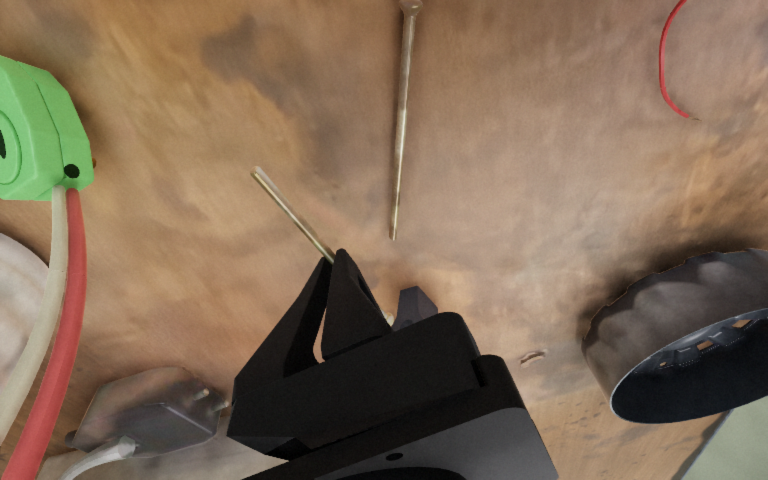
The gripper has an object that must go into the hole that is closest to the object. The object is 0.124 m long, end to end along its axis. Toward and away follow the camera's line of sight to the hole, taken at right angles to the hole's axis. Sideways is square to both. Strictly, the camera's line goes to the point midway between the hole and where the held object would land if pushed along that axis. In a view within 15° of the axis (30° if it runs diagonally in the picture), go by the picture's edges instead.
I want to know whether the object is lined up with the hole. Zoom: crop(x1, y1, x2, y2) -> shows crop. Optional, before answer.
crop(350, 280, 450, 380)
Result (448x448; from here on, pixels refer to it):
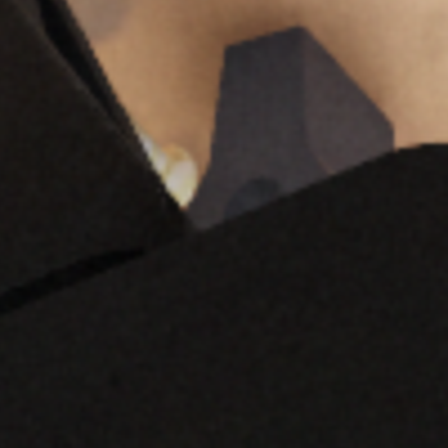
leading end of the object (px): (169, 183)
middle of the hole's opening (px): (253, 212)
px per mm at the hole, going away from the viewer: 5.9
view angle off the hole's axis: 42°
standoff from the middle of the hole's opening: 10.5 mm
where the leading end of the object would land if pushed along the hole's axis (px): (211, 222)
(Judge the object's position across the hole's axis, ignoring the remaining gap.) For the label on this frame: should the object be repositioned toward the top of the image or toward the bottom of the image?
Top
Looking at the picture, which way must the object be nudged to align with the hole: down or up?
Up
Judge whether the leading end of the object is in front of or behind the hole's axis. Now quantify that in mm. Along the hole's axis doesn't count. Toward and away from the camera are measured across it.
4.3 mm behind
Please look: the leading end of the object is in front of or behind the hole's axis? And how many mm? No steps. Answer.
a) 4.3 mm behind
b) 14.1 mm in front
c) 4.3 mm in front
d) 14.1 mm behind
a
